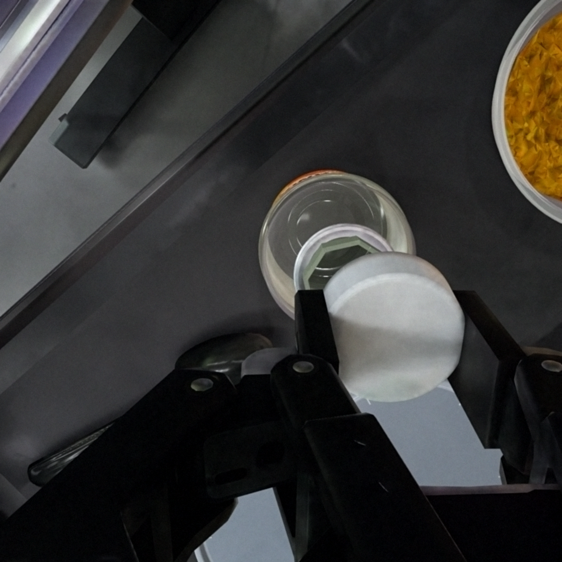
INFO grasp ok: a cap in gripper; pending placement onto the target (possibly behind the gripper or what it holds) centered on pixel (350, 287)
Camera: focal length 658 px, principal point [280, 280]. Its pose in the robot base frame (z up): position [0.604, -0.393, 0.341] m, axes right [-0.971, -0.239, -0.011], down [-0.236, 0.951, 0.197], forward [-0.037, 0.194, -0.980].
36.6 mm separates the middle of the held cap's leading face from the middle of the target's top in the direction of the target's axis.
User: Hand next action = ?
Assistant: Tilt the cap's rear end 12° toward the top of the picture, pivoting on its leading end. Move the cap 5.2 mm left and 0.6 mm toward the bottom of the picture. Then guide it straight on.
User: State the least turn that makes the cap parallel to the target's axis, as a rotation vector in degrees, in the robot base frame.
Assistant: [12, 4, 0]
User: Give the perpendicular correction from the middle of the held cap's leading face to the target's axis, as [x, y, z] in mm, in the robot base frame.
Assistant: [4.9, 1.9, 0.0]
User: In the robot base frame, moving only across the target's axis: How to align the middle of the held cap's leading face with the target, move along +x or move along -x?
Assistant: +x
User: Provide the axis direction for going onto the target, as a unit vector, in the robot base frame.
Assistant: [0.00, 0.00, -1.00]
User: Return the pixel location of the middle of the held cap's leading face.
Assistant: [385, 314]
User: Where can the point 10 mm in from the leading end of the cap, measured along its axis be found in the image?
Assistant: [391, 333]
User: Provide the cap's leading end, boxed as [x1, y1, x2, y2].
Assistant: [316, 250, 454, 374]
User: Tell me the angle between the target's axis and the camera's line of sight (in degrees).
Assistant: 13
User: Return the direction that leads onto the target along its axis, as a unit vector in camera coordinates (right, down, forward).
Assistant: [0.01, -0.20, 0.98]
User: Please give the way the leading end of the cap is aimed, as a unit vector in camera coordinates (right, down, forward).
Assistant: [-0.01, -0.40, 0.92]
